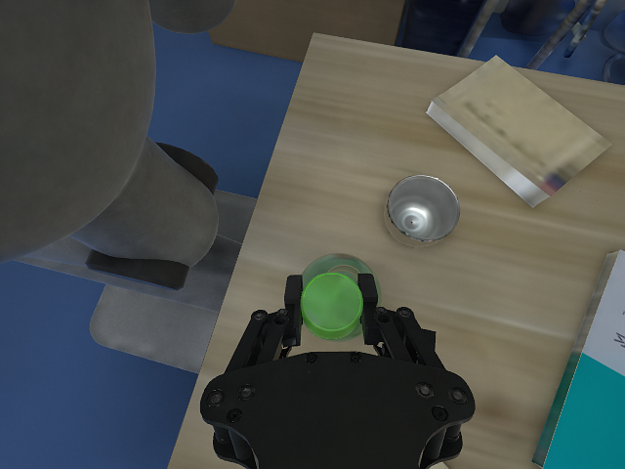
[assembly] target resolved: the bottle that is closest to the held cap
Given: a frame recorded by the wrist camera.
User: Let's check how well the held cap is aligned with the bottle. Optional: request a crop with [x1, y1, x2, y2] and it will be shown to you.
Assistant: [260, 240, 410, 390]
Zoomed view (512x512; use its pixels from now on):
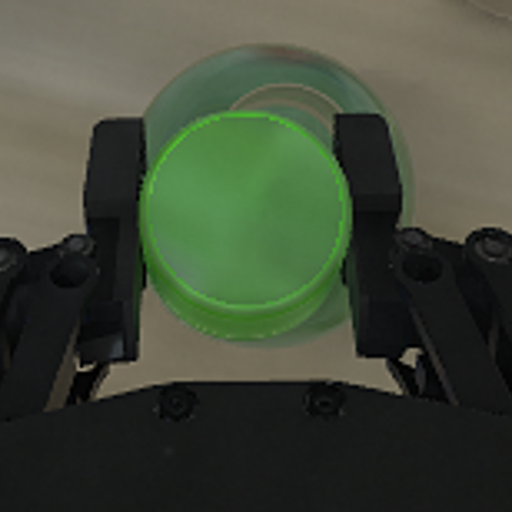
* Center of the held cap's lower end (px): [242, 237]
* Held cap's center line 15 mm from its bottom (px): [242, 210]
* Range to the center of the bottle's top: 19.5 cm
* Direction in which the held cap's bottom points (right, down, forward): [0.05, 0.45, 0.89]
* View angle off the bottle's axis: 9.3°
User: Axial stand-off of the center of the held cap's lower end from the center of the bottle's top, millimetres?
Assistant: Can't tell exactly when looking along the axis: roughly 1 to 21 mm. A side view would help.
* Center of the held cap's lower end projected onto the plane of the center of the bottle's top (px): [240, 246]
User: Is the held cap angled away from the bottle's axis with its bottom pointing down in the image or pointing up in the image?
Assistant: Down
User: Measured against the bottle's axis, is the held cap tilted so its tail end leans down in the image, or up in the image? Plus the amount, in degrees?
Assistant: Up, 9.3°
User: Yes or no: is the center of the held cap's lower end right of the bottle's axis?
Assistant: No
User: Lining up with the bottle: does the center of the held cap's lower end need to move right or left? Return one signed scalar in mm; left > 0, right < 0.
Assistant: -8
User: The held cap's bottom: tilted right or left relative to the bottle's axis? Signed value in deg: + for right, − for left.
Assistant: 0.9
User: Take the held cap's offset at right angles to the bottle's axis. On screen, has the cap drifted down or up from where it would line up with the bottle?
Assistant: Down
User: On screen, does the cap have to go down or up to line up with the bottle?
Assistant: Up
